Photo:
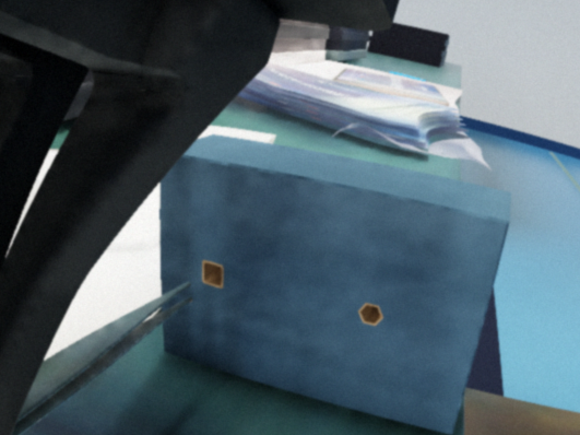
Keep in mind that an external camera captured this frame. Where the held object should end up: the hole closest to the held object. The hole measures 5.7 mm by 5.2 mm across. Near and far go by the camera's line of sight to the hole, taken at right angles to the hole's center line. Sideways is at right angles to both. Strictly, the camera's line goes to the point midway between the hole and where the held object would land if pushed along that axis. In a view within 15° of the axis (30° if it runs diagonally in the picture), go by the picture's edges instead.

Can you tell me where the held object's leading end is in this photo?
(190, 291)
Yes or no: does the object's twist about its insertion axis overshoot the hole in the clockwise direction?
No
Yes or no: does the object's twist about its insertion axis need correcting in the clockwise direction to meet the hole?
Yes
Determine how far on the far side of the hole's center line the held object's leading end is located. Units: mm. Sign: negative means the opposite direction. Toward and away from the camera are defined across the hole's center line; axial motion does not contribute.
0
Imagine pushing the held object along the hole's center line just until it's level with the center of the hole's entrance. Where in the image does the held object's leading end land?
(211, 274)
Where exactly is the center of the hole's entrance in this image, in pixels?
(212, 274)
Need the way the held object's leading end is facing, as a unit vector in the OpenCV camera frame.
[0.19, -0.32, 0.93]
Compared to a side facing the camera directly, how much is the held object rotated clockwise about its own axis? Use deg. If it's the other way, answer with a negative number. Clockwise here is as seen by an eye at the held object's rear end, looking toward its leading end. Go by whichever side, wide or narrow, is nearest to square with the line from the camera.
31
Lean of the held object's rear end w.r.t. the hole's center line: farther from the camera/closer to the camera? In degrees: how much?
closer, 4°
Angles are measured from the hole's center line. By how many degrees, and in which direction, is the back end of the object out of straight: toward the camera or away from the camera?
4°, toward the camera
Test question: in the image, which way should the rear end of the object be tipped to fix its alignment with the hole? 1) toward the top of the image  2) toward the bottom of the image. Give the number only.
2
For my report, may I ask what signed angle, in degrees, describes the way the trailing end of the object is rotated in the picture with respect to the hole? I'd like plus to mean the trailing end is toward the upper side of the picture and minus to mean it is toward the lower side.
+4°
